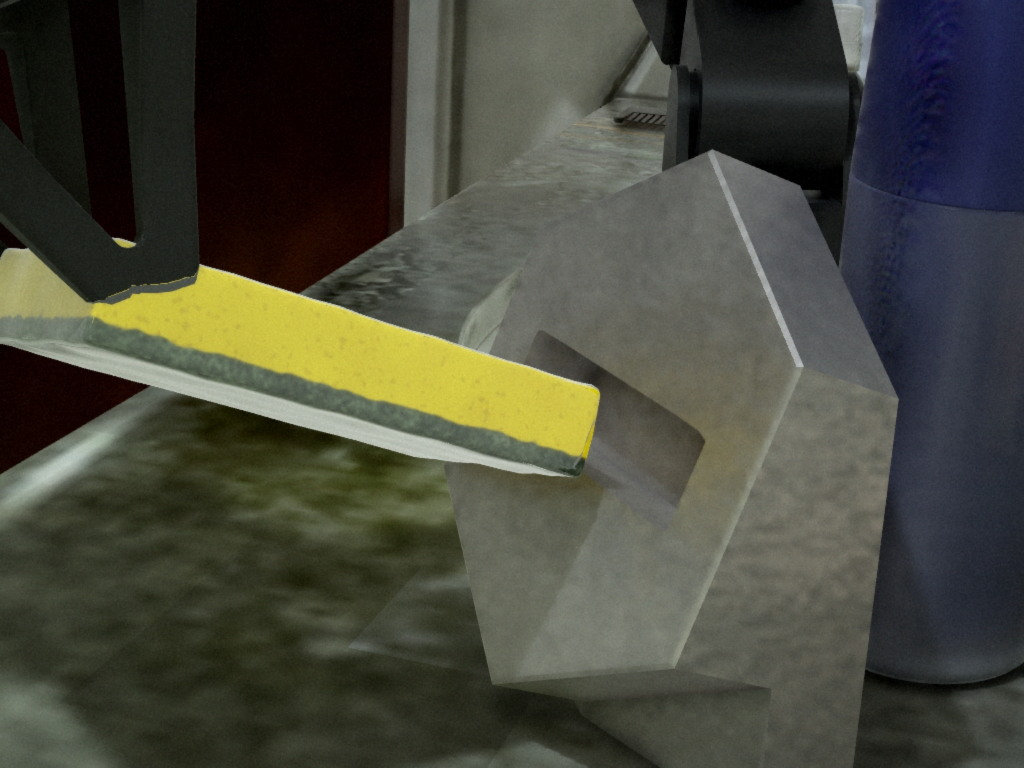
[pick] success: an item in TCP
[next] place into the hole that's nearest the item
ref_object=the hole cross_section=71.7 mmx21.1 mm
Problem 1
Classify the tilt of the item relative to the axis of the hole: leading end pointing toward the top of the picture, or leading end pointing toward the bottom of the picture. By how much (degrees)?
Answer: 0 deg

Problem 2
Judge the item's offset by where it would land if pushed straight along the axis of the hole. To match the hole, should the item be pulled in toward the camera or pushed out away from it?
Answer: Pulled in

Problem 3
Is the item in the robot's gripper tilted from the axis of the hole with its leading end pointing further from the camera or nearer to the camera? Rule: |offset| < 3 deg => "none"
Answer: none

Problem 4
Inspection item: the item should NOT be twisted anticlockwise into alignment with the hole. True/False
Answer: True

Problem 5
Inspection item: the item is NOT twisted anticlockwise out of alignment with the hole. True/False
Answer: False
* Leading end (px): (506, 426)
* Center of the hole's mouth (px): (597, 423)
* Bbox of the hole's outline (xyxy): [504, 327, 708, 535]
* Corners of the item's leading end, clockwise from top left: (437, 377), (608, 386), (586, 483), (418, 459)
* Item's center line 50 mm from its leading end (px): (304, 368)
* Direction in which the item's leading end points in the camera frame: [0.82, 0.25, 0.52]
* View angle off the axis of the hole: 56 deg
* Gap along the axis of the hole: 6.7 mm
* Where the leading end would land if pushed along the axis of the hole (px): (530, 433)
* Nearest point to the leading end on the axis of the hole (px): (571, 415)
